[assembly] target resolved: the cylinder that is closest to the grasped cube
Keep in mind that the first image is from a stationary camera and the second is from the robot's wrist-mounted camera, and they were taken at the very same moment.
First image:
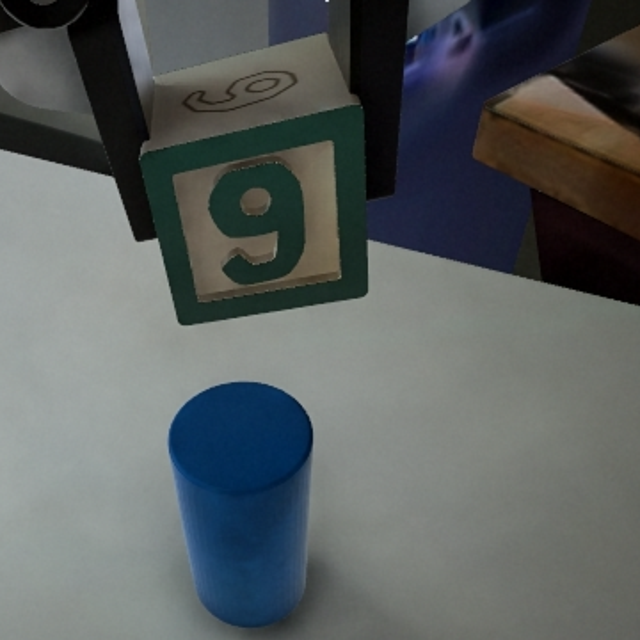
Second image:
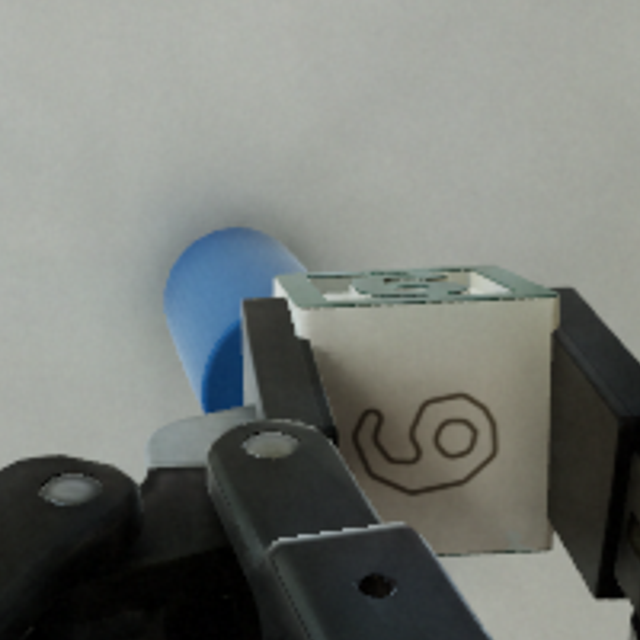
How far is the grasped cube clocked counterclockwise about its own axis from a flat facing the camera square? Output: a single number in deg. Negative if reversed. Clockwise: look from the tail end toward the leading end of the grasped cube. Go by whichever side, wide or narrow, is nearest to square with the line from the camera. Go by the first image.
0
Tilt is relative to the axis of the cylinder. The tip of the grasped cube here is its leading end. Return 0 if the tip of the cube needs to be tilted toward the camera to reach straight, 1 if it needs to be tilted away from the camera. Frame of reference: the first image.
1
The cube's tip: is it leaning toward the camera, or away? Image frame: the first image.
toward
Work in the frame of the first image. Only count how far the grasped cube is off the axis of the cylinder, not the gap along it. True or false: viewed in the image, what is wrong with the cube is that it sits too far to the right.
True
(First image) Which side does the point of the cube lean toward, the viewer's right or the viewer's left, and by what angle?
The viewer's right, 5°
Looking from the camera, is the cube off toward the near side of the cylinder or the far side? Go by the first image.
Far side
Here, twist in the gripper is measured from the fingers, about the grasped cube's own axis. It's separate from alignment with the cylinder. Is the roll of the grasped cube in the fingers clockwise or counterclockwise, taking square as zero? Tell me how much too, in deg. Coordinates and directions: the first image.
0°
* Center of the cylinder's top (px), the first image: (238, 432)
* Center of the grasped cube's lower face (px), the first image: (264, 262)
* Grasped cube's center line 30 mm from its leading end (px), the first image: (241, 88)
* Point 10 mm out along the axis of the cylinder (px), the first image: (236, 399)
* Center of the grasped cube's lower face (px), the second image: (383, 379)
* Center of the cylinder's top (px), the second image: (290, 388)
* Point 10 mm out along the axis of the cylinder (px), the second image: (303, 409)
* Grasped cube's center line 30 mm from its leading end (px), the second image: (430, 432)
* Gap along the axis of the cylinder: 32.4 mm
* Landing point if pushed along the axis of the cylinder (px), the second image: (330, 316)
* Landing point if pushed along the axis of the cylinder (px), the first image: (266, 386)
